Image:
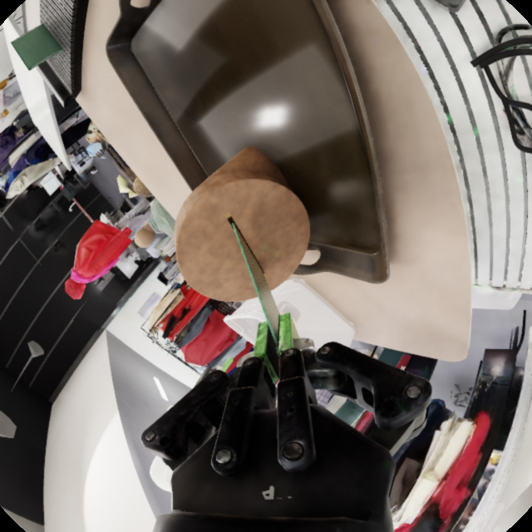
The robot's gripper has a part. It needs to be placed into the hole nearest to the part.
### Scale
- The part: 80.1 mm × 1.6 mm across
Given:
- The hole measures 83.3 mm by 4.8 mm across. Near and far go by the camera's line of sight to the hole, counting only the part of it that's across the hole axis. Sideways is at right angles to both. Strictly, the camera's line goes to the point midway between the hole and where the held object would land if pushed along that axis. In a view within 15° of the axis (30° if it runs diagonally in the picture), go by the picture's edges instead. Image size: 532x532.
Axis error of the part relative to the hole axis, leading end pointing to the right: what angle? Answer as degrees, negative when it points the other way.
+7
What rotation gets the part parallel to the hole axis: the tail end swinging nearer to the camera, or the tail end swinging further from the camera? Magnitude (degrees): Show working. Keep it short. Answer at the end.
If it were straight, the part would be seen about 36° from end-on
It's seen about 47° from end-on
Its tail end leans 47 - 36 = 11° further from the camera, so its leading end points nearer to the camera
Answer: Nearer, 11°
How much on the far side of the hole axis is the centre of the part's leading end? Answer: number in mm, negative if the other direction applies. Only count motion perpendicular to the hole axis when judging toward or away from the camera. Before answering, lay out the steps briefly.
Leading end at [248, 249], hole at [247, 248]
Gap along the axis ≈ 7.0 mm
Pushed straight in, it lands at [246, 246]
Its miss has a component of 2.4 px nearer to the camera
Scale that way ≈ 0.8 px/mm
Offset = 2.4 / 0.8 = 3.0 mm
Answer: -3.0
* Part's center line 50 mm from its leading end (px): [264, 289]
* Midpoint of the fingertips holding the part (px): [279, 330]
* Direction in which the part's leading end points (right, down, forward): [-0.31, -0.72, 0.62]
